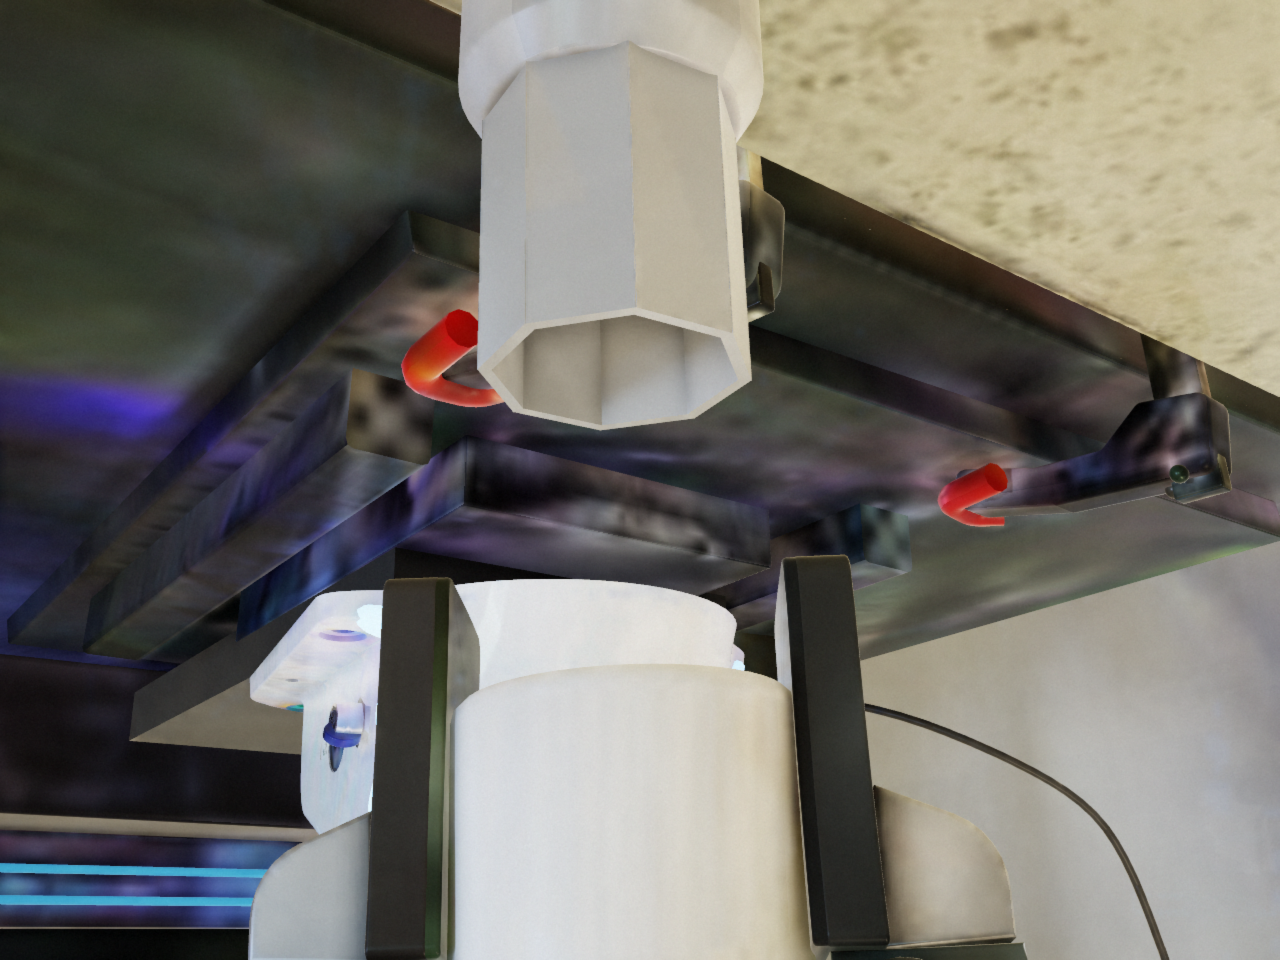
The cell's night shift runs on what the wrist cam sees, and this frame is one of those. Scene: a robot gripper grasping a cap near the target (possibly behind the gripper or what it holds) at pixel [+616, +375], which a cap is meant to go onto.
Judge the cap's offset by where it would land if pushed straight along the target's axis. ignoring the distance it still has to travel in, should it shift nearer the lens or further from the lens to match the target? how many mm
nearer the lens, 4 mm
